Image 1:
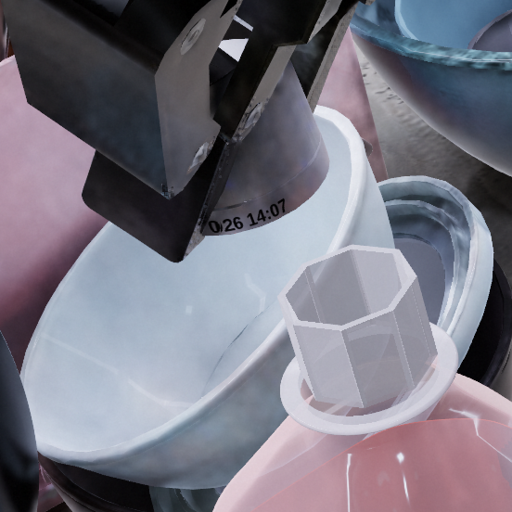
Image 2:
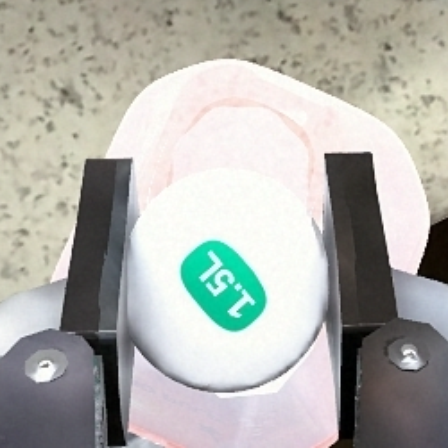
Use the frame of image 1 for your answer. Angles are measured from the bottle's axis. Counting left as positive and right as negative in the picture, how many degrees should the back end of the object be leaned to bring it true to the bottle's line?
-2°
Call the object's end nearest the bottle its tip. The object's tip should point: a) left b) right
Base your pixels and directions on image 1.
a
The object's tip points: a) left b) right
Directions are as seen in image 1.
b
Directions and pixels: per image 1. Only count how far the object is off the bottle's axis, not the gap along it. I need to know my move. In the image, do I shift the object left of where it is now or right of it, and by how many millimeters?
Right of it, 12.2 mm
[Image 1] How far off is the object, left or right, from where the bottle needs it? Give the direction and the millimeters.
12.2 mm left
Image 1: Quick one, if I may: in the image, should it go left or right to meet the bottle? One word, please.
right
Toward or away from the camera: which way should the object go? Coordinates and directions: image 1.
Toward the camera
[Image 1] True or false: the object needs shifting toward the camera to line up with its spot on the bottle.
True
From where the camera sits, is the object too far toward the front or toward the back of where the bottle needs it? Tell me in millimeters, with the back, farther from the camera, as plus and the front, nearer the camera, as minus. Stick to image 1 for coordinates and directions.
+7.5 mm
